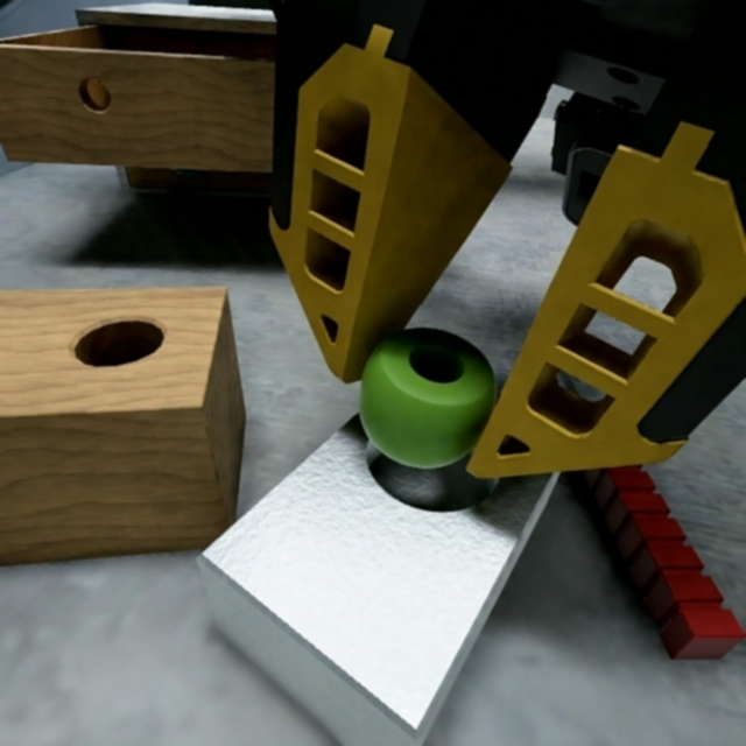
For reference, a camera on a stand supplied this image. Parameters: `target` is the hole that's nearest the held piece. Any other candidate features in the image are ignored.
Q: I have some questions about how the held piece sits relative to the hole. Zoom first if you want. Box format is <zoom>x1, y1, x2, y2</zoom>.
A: <zoom>270, 330, 540, 600</zoom>
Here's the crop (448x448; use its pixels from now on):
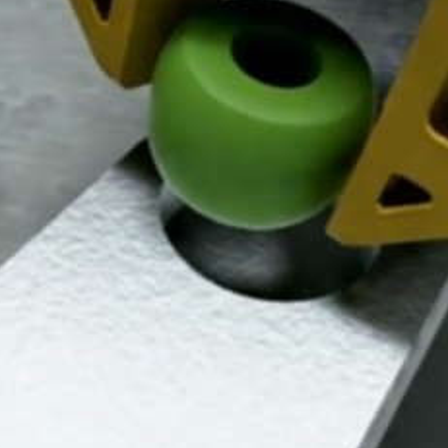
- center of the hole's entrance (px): (270, 208)
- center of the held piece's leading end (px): (242, 159)
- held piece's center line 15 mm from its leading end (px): (267, 82)
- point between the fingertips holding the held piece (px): (240, 147)
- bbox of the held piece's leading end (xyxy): [151, 94, 331, 235]

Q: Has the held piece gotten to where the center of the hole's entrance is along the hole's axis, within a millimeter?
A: no
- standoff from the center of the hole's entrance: 6.9 mm

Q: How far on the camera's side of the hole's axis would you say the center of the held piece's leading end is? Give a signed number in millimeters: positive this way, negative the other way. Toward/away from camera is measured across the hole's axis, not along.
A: -1.7

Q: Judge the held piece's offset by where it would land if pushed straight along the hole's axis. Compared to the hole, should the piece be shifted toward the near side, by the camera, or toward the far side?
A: Toward the near side, 1.7 mm.

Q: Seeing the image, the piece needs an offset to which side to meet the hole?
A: The right

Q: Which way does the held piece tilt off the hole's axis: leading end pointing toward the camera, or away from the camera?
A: away

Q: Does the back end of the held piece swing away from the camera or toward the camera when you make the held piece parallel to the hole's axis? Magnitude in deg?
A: away, 3.5°
